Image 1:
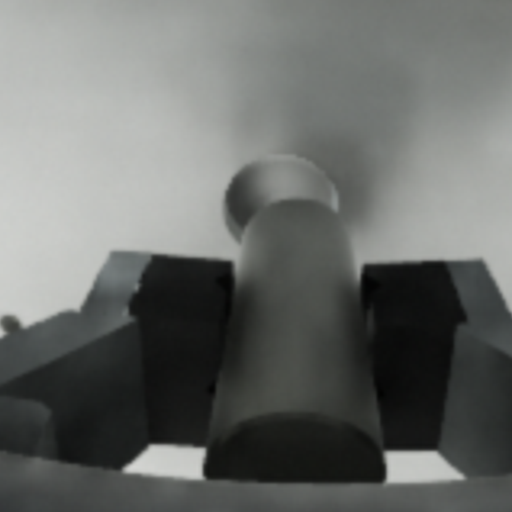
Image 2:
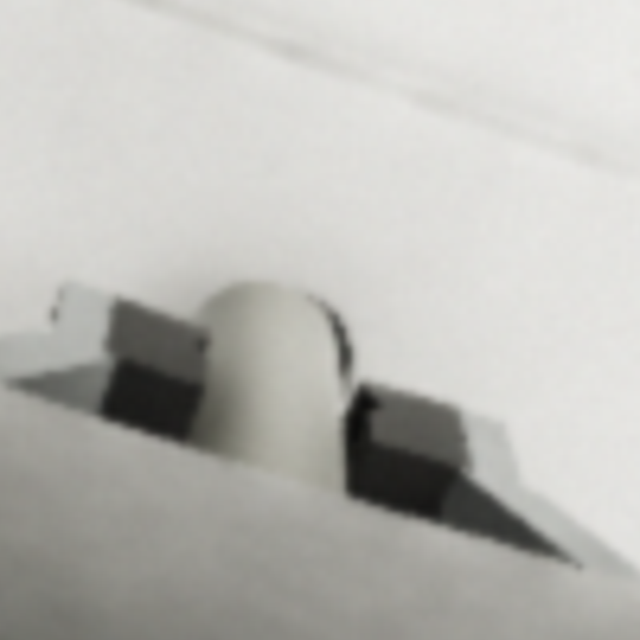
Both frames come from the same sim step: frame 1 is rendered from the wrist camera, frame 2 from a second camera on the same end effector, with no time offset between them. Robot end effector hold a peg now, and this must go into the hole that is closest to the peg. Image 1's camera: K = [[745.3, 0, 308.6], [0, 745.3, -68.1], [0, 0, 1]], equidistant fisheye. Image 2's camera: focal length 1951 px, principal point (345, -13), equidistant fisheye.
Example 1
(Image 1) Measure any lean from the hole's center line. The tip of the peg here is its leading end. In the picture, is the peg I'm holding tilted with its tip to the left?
No
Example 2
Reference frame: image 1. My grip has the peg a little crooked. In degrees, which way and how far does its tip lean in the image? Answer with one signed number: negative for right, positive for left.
-5°
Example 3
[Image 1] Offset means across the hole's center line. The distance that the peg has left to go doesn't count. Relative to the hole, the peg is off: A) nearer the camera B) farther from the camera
B
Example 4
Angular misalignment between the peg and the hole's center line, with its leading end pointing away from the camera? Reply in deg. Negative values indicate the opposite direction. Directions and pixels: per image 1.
-1
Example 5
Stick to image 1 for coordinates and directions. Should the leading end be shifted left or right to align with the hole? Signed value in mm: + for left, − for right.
1.6
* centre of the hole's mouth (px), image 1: (280, 208)
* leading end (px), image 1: (297, 246)
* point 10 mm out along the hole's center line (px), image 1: (284, 234)
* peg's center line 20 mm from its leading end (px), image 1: (296, 317)
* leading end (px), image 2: (259, 350)
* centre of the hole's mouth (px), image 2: (273, 360)
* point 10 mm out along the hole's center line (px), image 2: (264, 398)
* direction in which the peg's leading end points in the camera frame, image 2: [-0.03, -0.21, 0.98]
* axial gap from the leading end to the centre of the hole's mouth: 6.6 mm
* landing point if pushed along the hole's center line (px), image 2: (265, 327)
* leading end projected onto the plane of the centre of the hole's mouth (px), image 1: (294, 229)
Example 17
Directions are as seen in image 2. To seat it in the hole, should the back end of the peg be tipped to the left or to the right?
left
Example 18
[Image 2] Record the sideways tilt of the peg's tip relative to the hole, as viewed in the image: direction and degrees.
Left, 5°
